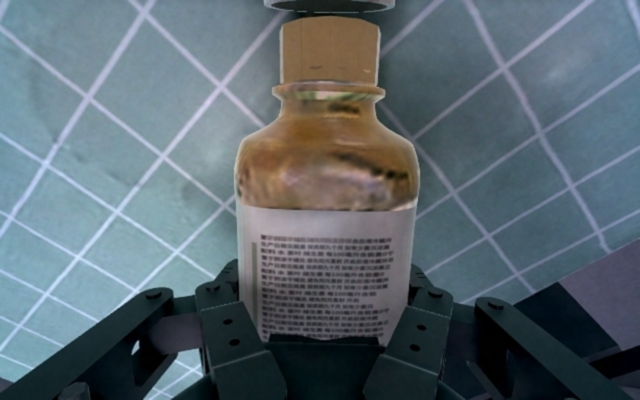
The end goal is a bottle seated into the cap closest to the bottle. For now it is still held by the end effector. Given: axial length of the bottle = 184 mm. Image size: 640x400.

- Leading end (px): [330, 32]
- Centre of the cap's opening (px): [328, 7]
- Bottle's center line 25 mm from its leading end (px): [327, 106]
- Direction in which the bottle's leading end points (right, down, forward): [0.02, -0.96, -0.27]
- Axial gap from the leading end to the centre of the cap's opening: 7.0 mm
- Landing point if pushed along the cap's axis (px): [330, 9]
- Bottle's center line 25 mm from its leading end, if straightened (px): [328, 105]

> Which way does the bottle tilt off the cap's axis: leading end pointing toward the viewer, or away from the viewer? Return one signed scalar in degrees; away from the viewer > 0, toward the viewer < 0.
13

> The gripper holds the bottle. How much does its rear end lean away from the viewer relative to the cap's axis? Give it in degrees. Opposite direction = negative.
-13

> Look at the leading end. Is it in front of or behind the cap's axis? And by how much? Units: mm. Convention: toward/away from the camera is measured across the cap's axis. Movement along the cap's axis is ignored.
Unclear from this view: somewhere between 4.0 mm in front and 9.0 mm behind. A closer look or another angle would help.
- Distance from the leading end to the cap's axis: 6.6 mm
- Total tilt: 13 degrees
